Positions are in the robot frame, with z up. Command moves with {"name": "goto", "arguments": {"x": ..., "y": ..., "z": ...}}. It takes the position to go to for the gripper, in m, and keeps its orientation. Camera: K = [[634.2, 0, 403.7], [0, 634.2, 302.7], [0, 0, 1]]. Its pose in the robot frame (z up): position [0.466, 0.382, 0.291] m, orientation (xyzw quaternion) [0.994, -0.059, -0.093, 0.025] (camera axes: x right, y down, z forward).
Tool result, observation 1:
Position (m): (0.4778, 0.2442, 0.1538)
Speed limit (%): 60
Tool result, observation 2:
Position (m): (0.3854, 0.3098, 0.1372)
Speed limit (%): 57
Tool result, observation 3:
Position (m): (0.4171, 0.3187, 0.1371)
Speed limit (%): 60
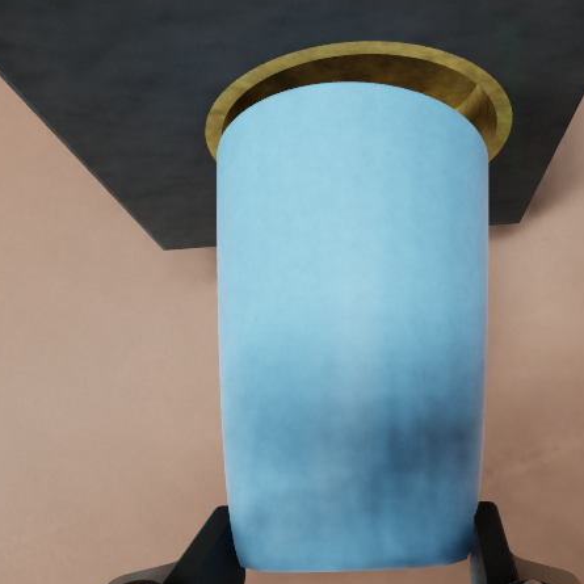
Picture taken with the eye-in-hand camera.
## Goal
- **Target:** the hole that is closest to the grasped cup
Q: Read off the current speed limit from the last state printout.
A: 60%

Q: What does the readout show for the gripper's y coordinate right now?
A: 0.3187

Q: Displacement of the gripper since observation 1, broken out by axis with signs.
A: (-0.0607, 0.0745, -0.0167)
